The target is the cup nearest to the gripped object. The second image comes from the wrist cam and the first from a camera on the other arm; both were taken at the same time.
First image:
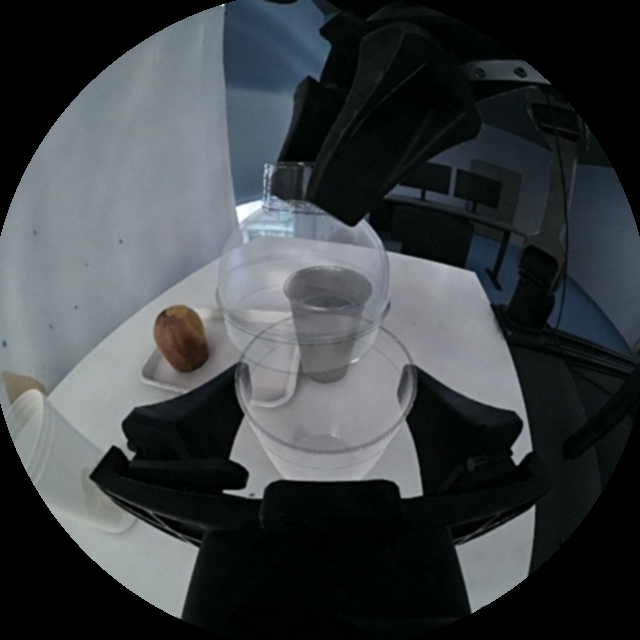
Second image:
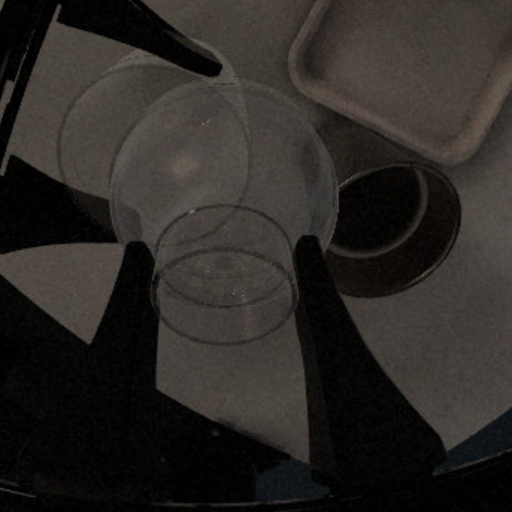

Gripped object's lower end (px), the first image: (301, 317)
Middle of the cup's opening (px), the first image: (326, 365)
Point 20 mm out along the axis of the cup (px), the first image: (327, 332)
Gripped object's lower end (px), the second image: (224, 169)
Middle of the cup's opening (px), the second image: (151, 162)
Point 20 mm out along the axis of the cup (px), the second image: (143, 182)
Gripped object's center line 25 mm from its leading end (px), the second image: (224, 202)
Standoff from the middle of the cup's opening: 6.7 mm
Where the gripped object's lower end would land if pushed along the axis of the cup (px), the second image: (224, 163)
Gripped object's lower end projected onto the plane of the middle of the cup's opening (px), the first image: (302, 327)
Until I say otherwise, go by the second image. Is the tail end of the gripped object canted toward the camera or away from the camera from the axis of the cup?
Away
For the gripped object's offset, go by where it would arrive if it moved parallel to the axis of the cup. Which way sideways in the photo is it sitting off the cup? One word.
right
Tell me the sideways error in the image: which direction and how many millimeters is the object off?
Right, 30.1 mm
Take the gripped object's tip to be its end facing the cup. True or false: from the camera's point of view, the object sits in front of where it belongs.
True
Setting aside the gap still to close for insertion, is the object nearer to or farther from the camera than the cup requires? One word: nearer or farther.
nearer
